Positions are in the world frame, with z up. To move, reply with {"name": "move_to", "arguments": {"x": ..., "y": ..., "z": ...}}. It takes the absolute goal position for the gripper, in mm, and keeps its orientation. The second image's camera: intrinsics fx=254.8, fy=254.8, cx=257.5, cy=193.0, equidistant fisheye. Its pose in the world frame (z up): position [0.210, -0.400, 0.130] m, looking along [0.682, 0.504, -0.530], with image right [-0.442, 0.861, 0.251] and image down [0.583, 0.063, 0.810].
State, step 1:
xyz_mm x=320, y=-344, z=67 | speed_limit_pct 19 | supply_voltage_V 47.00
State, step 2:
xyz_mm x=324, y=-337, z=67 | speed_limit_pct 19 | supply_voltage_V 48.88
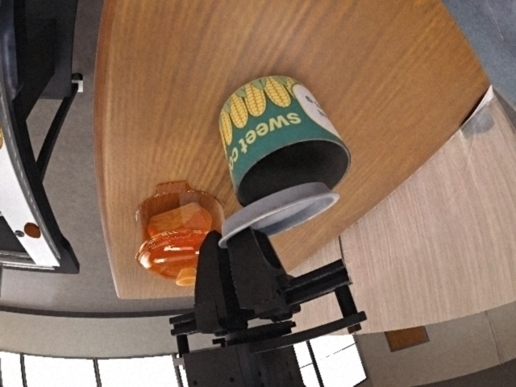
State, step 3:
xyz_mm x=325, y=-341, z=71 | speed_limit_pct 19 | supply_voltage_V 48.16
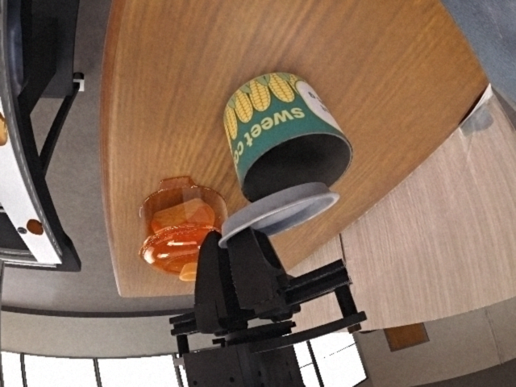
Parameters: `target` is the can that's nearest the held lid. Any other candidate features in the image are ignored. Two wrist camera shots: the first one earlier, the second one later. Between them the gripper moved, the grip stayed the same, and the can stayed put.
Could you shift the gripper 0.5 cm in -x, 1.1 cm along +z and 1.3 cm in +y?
{"name": "move_to", "arguments": {"x": 320, "y": -328, "z": 82}}

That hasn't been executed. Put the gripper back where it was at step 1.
{"name": "move_to", "arguments": {"x": 320, "y": -344, "z": 67}}
